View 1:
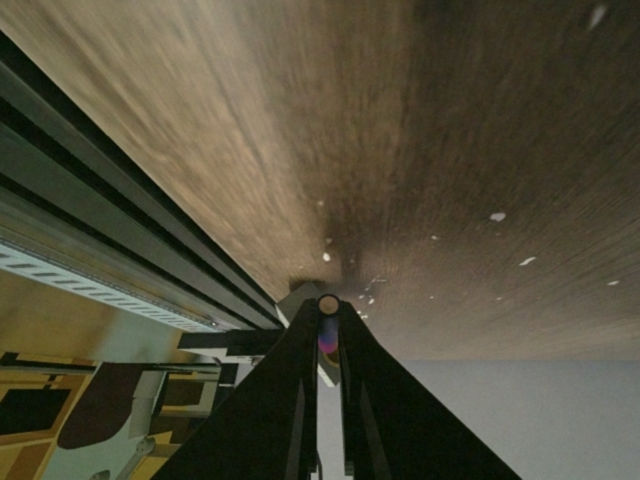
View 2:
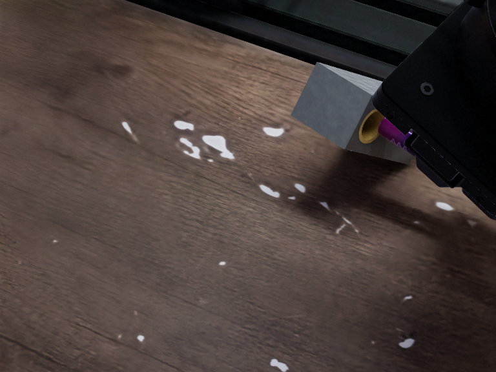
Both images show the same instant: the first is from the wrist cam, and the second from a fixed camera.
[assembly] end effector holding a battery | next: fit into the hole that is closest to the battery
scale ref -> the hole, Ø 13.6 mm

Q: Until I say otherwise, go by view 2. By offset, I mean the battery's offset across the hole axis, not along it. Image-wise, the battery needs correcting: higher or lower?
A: Lower

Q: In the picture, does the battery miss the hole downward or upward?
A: It misses upward in the picture.

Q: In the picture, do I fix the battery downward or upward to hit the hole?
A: Fix it downward in the picture.

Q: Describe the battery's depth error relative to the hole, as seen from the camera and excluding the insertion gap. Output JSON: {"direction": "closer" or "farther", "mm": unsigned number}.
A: {"direction": "farther", "mm": 5}

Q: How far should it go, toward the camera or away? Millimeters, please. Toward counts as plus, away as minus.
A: +5 mm

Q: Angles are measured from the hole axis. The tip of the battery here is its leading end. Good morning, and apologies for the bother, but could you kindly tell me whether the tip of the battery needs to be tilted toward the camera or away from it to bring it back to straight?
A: Away

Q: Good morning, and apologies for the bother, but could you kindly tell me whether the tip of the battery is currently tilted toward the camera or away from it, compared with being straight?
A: Toward

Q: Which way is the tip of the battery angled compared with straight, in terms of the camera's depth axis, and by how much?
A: Toward the camera, 10.6°
